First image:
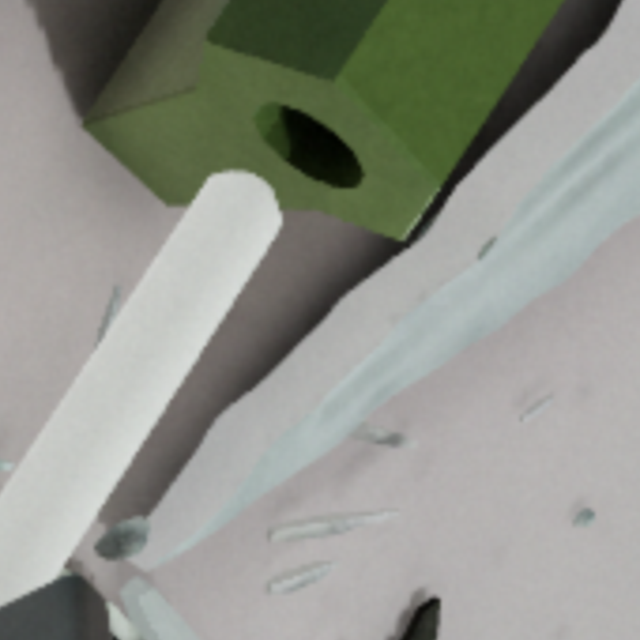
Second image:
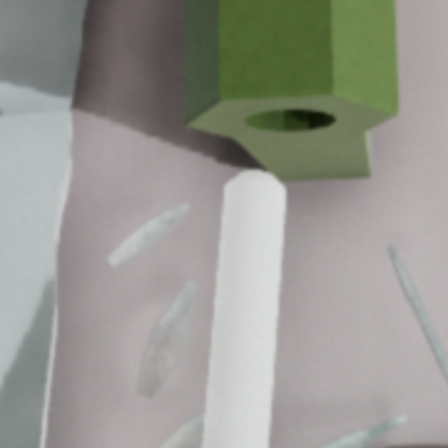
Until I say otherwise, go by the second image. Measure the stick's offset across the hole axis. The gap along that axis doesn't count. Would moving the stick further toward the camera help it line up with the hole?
No
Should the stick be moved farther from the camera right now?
Yes
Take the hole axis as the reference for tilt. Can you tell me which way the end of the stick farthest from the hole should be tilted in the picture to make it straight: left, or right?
Right
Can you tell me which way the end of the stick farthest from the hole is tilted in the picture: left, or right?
Left
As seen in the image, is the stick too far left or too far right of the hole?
Too far left
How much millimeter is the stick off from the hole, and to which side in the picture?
3.9 mm to the left
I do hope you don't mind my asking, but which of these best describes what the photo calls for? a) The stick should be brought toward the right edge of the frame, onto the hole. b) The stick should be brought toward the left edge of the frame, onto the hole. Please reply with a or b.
a
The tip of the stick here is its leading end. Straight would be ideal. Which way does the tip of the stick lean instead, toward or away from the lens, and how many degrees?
Away from the lens, 8°
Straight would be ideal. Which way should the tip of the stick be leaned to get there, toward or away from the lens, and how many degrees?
Toward the lens, 8°
